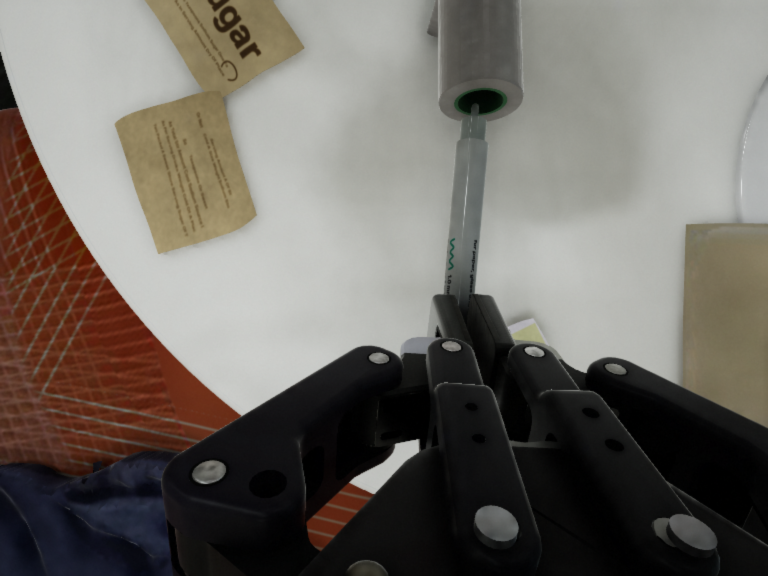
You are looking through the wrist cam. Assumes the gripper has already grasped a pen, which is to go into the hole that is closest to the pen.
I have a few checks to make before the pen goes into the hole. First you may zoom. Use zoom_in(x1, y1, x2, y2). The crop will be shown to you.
zoom_in(340, 40, 530, 230)
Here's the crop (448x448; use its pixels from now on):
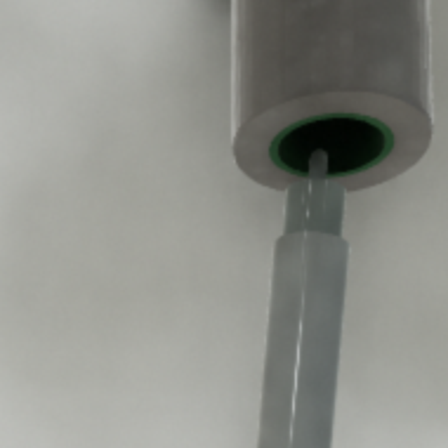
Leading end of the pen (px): (319, 150)
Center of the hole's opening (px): (331, 147)
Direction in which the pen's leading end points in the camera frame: [0.10, -0.99, 0.07]
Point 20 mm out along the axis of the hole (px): (332, 267)
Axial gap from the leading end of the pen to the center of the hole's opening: 2.1 mm
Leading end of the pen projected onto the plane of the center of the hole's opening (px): (319, 137)
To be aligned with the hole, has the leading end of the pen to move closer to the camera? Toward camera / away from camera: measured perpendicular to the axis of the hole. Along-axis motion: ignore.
No
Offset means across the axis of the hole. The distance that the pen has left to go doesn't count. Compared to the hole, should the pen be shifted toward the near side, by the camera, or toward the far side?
Toward the far side, 3.2 mm.
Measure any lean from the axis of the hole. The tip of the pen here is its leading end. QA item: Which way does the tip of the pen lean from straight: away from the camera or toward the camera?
The tip leans 3.8° toward the camera.
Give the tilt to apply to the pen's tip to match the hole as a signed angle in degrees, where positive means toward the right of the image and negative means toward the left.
-5.6°
